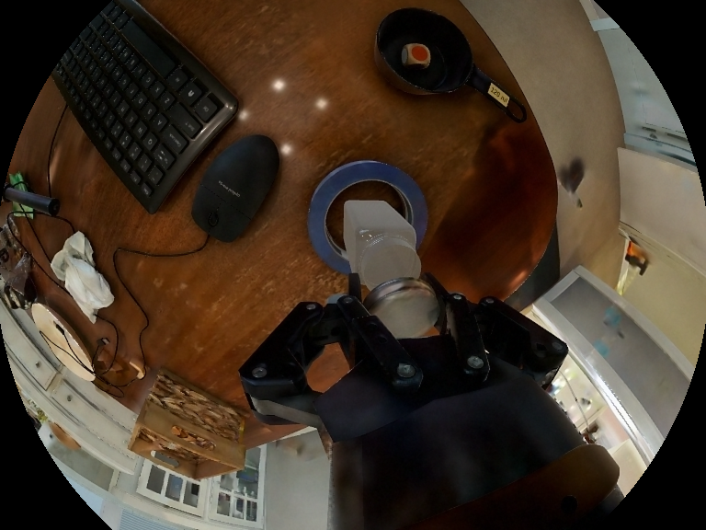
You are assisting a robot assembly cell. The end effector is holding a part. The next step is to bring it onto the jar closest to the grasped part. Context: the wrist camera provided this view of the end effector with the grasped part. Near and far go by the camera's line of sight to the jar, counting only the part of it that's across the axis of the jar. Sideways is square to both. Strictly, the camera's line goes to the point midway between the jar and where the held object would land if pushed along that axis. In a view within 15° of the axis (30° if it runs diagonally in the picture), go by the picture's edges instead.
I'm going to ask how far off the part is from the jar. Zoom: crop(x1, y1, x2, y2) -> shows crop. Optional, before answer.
crop(330, 190, 490, 350)
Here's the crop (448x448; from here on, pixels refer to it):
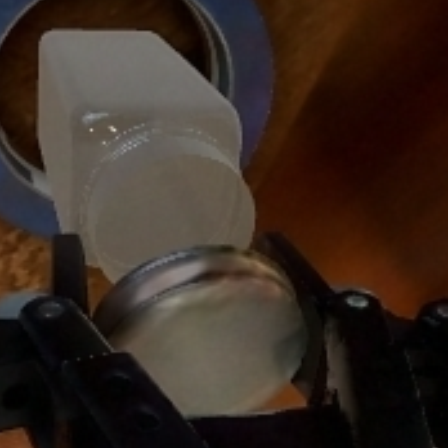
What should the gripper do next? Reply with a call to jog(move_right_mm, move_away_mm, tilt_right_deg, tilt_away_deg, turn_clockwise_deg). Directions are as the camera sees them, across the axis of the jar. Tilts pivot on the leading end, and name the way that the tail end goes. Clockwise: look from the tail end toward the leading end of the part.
jog(6.0, -14.1, 5, -4, 0)
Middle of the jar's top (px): x=177, y=232
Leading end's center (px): x=193, y=329
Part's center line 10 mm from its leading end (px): x=203, y=363
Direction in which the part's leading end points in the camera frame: [-0.07, -0.56, 0.83]
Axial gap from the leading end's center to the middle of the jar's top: 14.4 mm
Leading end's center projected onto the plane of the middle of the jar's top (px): x=176, y=291
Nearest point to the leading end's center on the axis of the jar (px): x=196, y=268
